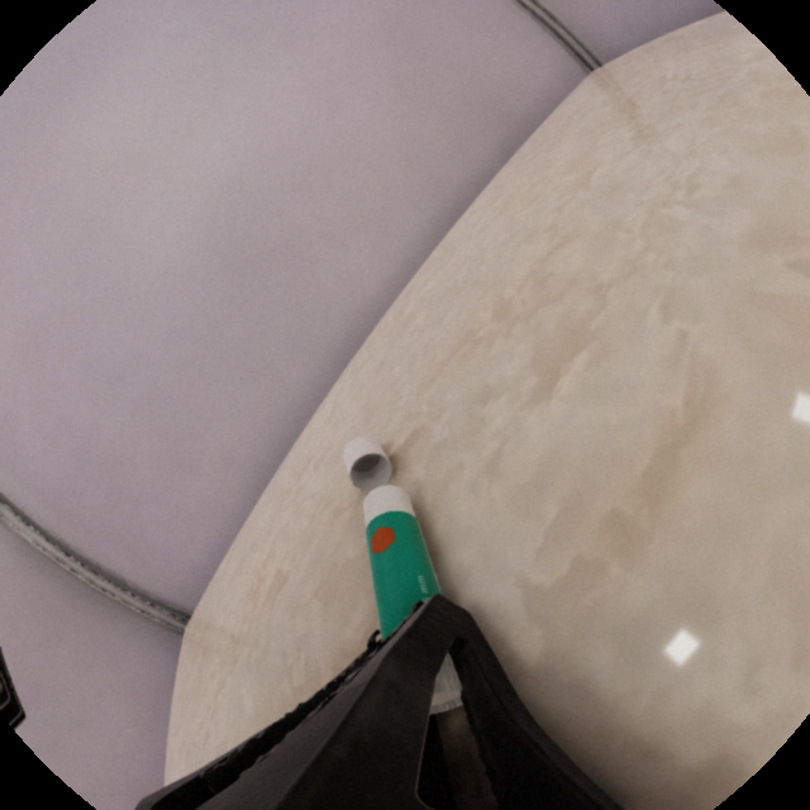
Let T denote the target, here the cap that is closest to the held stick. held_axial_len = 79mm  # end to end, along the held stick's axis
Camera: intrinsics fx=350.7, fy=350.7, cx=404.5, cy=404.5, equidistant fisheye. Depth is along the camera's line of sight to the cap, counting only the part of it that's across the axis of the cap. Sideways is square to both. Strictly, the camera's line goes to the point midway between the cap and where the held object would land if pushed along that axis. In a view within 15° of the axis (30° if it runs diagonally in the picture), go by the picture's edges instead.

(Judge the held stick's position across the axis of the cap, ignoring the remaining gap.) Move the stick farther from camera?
No
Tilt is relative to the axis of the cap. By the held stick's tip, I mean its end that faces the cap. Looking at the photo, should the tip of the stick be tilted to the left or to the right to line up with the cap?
To the left.
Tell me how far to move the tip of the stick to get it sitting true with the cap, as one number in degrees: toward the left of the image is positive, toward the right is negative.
9.0°
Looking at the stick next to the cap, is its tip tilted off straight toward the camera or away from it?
Its tip is tilted off toward the camera.
